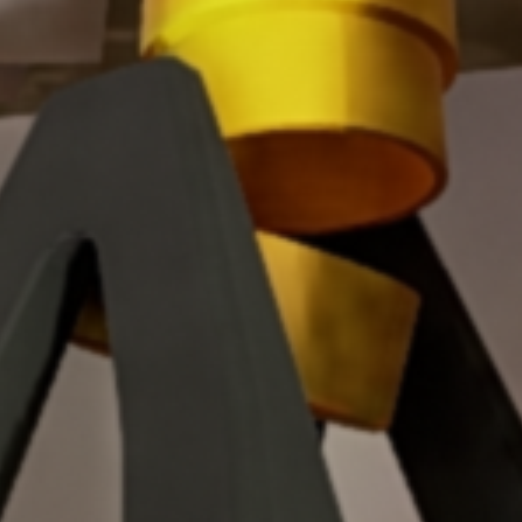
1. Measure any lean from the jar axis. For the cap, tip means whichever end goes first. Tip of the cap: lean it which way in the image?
Left

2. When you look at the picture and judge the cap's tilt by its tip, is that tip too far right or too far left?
The tip is too far right.

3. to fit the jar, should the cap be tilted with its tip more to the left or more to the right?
left

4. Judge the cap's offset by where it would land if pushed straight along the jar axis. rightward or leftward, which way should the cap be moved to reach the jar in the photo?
rightward

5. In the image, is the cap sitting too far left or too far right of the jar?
Left

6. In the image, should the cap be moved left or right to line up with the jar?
Right

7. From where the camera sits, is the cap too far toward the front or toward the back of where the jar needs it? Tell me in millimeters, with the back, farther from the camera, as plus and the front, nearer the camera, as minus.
+4 mm

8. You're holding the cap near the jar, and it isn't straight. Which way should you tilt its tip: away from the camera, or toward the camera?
away

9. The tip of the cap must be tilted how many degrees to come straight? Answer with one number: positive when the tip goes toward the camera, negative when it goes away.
-12°
